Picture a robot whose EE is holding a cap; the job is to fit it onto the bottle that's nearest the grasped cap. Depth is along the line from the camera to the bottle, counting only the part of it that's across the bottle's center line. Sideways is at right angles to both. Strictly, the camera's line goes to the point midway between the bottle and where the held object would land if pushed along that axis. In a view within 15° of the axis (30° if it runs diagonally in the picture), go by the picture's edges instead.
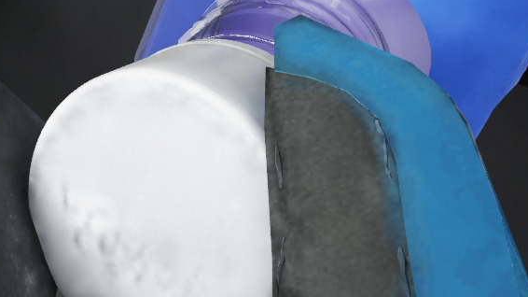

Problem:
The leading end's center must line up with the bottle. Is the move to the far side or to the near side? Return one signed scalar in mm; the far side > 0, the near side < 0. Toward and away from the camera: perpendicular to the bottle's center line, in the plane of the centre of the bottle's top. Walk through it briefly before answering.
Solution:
Leading end at [219, 169], bottle at [245, 127]
Gap along the axis ≈ 10.0 mm
Pushed straight on, it lands at [239, 140]
Its miss has a component of 14.4 px to the far side
Scale that way ≈ 5.21 px/mm
Offset = 14.4 / 5.21 = 2.8 mm
=> -2.8

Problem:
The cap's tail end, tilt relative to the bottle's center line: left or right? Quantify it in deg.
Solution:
left, 11°

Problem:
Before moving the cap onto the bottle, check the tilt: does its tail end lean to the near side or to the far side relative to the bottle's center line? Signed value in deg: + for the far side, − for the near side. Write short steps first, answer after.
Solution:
Leading end at [219, 169]
20 mm back along its center line: [159, 209]
If it were straight, that would be at [172, 241]
The difference has a component of 16.2 px to the near side
At about 5.88 px/mm, that's 16.2 / 5.88 = 2.8 mm
Its tail end leans asin(2.8 / 20) = 8° that way, so its leading end points to the far side
=> -8

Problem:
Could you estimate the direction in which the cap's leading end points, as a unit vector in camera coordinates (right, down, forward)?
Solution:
[0.41, -0.12, 0.90]

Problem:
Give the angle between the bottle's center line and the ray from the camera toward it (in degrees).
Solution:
32°

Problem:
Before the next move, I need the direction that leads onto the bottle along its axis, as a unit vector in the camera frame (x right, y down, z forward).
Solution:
[0.33, -0.34, 0.88]
